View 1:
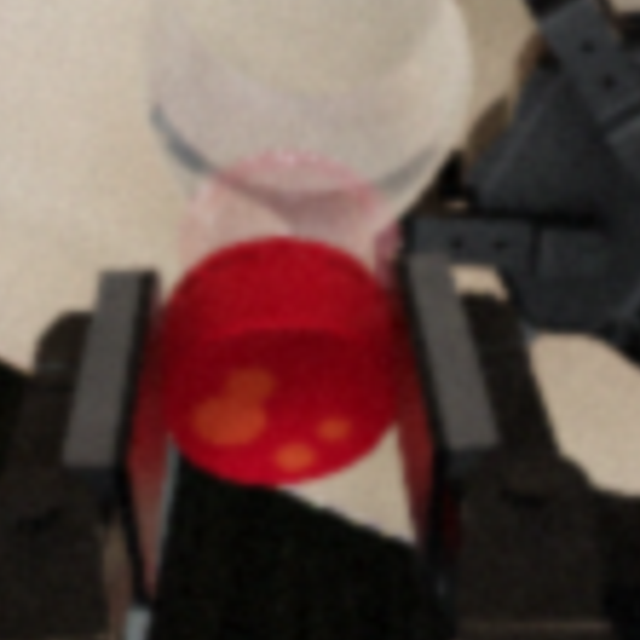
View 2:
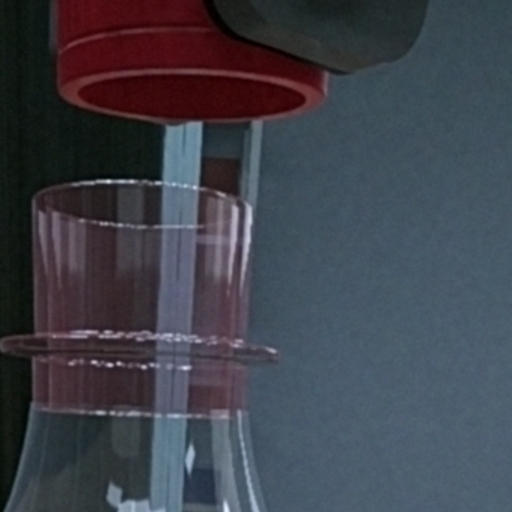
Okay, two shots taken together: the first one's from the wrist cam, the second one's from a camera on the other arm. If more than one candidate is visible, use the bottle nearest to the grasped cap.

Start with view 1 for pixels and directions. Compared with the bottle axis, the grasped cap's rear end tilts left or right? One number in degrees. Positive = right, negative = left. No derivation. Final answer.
5.0

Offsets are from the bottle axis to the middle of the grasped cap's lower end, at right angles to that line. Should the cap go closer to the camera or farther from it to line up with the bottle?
Farther

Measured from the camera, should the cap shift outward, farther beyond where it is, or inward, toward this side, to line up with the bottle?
Outward

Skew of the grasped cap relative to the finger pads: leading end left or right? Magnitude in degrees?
Left, 0.9°

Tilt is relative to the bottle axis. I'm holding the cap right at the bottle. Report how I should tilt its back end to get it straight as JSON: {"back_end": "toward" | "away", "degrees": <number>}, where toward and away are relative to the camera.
{"back_end": "toward", "degrees": 3.7}

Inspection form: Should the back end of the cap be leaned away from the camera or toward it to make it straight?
The back end should be leaned 3.7° toward the camera.
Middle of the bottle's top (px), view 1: [283, 308]
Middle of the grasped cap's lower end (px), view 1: [276, 325]
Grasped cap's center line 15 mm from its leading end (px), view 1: [281, 409]
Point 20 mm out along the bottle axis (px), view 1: [276, 405]
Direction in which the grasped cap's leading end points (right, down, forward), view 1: [0.02, -0.51, 0.86]
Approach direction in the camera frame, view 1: [0.10, -0.45, 0.89]
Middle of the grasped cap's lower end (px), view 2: [191, 99]
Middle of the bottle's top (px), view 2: [143, 205]
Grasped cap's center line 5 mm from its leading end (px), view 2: [193, 41]
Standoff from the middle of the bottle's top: 10.8 mm
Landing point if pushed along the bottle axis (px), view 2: [186, 213]
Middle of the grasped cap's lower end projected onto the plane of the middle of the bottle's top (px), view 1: [280, 275]

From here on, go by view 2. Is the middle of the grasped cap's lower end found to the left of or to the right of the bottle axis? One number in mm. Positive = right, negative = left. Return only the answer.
4.8

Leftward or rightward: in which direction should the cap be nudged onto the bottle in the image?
Leftward
